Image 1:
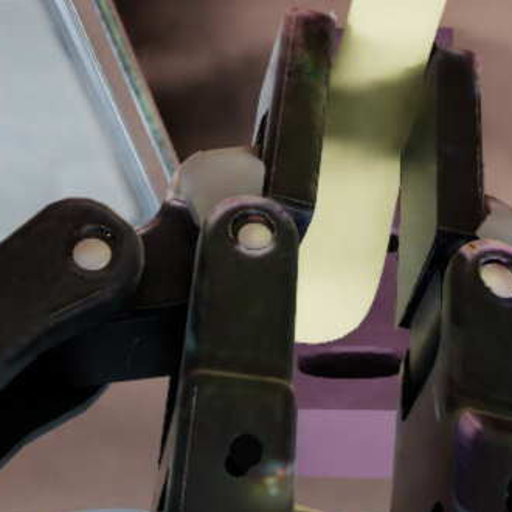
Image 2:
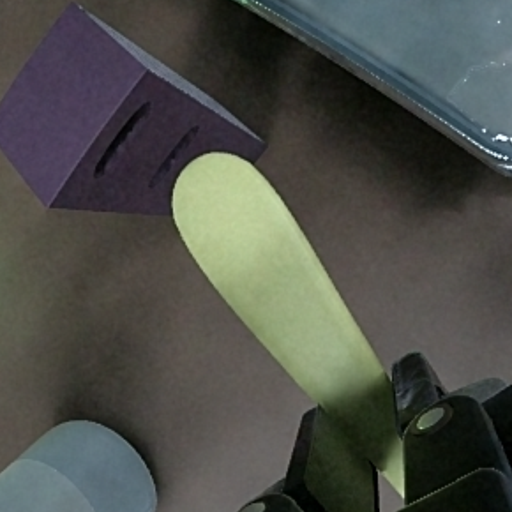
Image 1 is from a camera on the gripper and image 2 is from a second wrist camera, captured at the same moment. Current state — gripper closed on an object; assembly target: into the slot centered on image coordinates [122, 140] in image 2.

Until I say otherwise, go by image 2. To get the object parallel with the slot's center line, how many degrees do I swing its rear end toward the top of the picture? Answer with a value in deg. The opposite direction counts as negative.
14

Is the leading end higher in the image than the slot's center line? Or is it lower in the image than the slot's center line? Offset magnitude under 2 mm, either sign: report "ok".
Higher

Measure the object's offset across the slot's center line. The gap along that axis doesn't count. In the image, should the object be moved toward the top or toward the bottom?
Bottom

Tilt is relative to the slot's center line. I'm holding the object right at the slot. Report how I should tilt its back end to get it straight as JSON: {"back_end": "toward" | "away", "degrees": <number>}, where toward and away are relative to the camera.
{"back_end": "toward", "degrees": 8}

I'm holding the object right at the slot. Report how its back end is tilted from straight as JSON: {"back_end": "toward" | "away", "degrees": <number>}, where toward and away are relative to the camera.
{"back_end": "away", "degrees": 8}

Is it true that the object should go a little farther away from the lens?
Yes

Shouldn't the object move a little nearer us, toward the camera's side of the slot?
No
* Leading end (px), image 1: (298, 337)
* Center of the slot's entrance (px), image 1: (352, 362)
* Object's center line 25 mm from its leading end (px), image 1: (321, 261)
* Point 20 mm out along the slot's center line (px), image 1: (346, 313)
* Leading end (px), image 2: (192, 161)
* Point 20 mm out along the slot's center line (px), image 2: (175, 192)
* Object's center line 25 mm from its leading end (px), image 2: (255, 258)
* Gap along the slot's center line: 21 mm
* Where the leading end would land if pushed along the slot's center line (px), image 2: (133, 105)
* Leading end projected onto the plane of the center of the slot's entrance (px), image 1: (307, 387)
